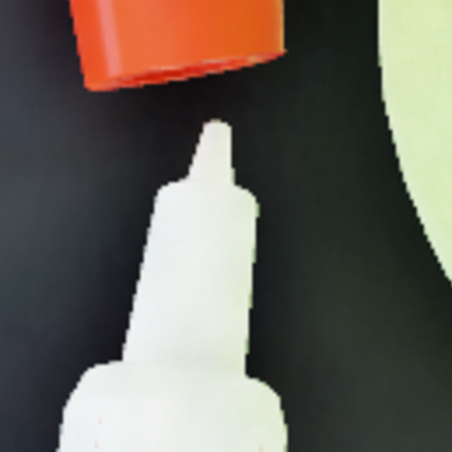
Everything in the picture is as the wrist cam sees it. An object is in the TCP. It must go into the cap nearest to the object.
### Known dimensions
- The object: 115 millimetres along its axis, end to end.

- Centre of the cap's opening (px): [184, 71]
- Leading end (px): [218, 124]
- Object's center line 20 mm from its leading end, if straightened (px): [246, 368]
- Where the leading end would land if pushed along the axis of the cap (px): [211, 66]
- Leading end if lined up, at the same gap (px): [191, 129]

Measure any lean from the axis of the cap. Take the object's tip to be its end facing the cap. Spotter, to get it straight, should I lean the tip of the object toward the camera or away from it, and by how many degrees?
Toward the camera, 19°

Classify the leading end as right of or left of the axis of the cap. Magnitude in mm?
Right, 2 mm

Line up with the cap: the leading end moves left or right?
Left

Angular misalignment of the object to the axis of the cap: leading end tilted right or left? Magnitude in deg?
Right, 14 degrees
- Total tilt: 24 degrees
